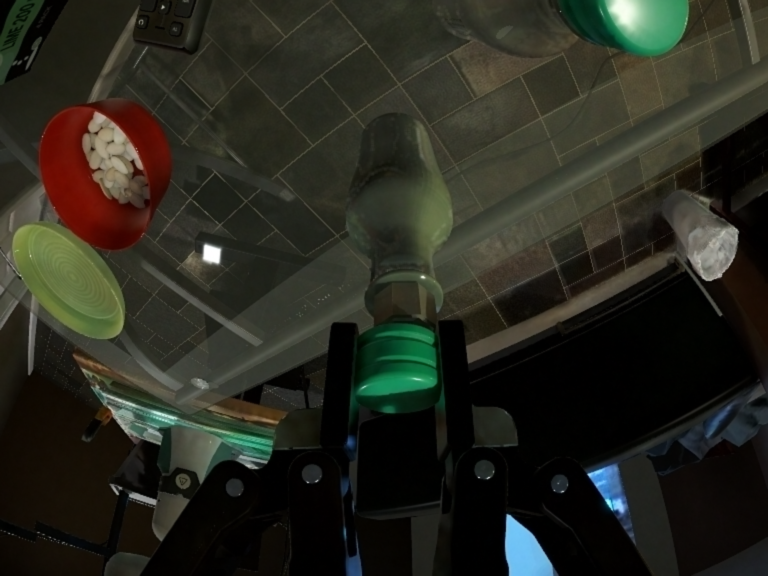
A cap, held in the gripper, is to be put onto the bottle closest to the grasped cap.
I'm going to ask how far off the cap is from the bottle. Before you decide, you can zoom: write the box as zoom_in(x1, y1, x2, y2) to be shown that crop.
zoom_in(340, 270, 470, 400)
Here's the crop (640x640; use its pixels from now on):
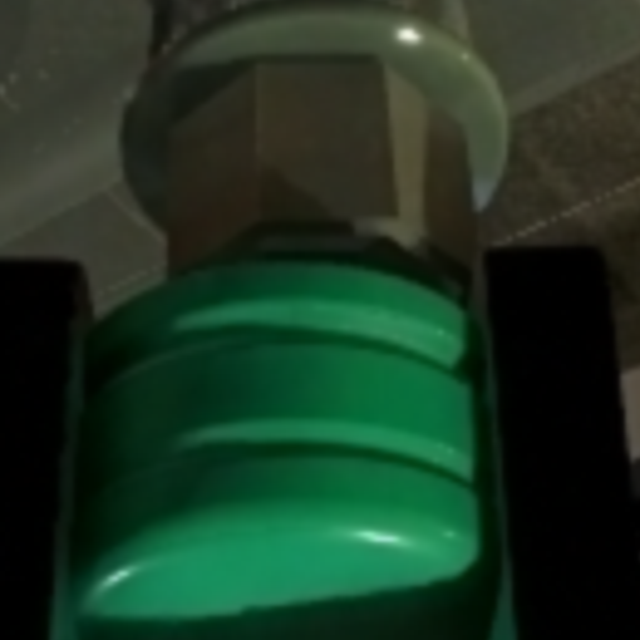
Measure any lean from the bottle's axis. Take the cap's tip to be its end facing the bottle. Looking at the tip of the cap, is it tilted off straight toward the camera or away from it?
Toward
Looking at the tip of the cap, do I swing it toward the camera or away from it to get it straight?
Away
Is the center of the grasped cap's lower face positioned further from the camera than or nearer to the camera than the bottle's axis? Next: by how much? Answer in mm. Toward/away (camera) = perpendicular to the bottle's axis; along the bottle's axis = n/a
0 mm
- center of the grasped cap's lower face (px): [284, 380]
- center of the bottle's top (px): [323, 323]
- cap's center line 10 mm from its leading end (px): [287, 527]
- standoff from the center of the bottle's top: 4 mm
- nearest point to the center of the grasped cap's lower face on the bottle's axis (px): [325, 376]
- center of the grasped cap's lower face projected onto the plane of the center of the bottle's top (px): [283, 328]
